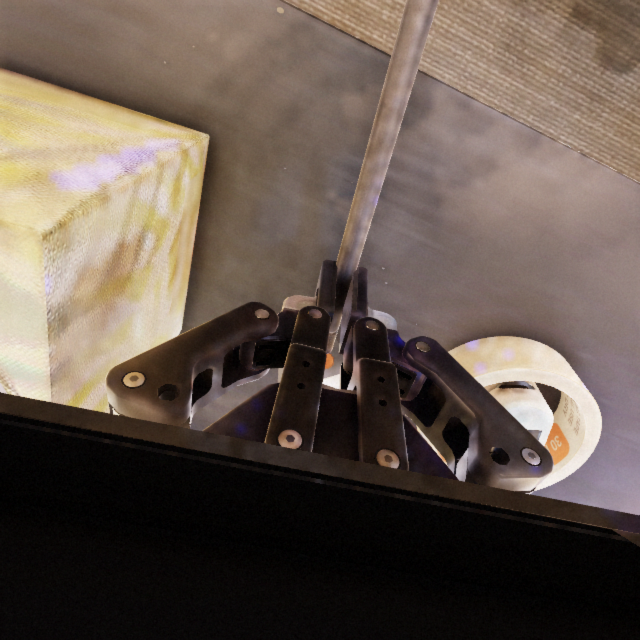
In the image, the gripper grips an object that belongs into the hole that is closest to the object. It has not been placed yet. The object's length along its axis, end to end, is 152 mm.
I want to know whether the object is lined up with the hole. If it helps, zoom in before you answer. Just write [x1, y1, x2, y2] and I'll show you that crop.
[280, 310, 380, 410]
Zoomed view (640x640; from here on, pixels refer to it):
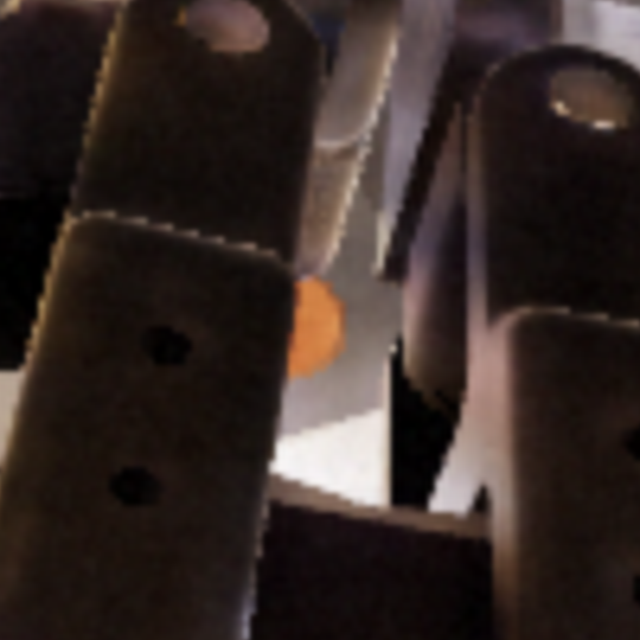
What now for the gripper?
Tilt the object's back end 5.3° left and 2.9° to the near side, pivoting on its leading end. Move the object 4.8 mm to the near side. Then push it straight in.
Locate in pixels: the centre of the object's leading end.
[274, 247]
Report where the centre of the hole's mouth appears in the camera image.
[255, 314]
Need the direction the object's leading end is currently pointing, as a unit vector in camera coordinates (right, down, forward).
[-0.20, 0.74, 0.64]
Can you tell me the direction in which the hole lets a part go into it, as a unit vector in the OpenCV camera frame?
[-0.10, 0.73, 0.68]
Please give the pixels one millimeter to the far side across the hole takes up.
9.6
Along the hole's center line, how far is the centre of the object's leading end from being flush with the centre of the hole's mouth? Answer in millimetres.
2.7 mm
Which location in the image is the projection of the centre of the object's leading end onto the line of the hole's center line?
[259, 291]
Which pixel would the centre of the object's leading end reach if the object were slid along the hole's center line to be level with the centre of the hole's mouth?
[270, 270]
